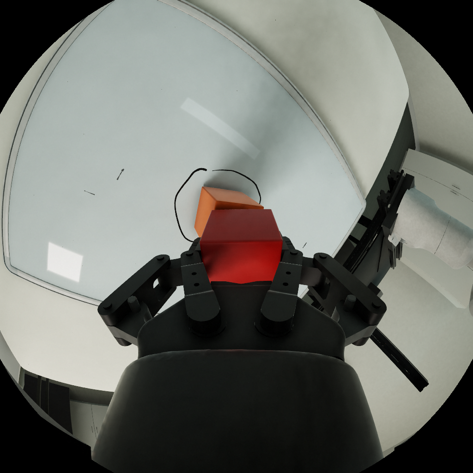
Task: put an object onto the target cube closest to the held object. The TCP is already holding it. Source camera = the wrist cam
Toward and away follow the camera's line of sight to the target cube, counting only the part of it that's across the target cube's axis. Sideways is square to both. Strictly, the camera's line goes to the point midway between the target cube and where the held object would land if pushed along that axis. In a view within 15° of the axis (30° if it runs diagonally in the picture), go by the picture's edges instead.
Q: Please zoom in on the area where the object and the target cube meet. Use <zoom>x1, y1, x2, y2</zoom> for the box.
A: <zoom>170, 160, 300, 290</zoom>
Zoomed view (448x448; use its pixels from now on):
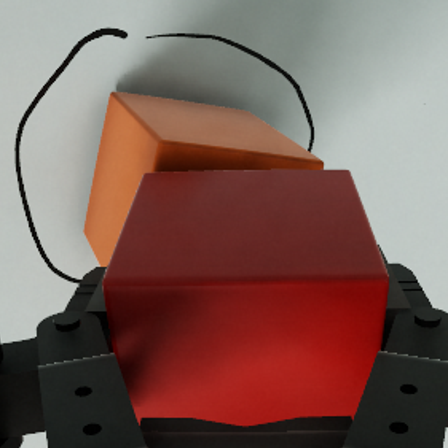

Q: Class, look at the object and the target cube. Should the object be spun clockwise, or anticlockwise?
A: clockwise

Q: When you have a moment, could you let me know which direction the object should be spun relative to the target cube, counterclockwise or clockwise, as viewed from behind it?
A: Clockwise

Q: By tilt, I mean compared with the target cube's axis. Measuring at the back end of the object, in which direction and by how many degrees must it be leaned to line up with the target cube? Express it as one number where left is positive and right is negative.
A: -20°

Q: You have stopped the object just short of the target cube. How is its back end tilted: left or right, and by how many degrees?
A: Left, 20°

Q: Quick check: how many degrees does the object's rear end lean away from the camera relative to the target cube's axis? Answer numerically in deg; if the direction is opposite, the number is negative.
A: -17

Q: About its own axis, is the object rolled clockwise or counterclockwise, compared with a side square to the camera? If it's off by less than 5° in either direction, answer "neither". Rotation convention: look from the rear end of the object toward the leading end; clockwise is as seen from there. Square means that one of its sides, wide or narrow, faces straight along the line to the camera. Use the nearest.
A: neither
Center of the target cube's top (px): [226, 237]
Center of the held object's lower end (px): [248, 258]
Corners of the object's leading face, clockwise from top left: [142, 171], [350, 167], [339, 334], [160, 336]
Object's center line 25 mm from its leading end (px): [247, 314]
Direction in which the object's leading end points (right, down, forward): [0.03, -0.51, 0.86]
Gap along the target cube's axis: 13 mm
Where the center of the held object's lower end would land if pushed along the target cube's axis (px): [227, 236]
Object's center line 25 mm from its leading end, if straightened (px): [295, 310]
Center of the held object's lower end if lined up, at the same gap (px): [246, 259]
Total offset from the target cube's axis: 1 mm
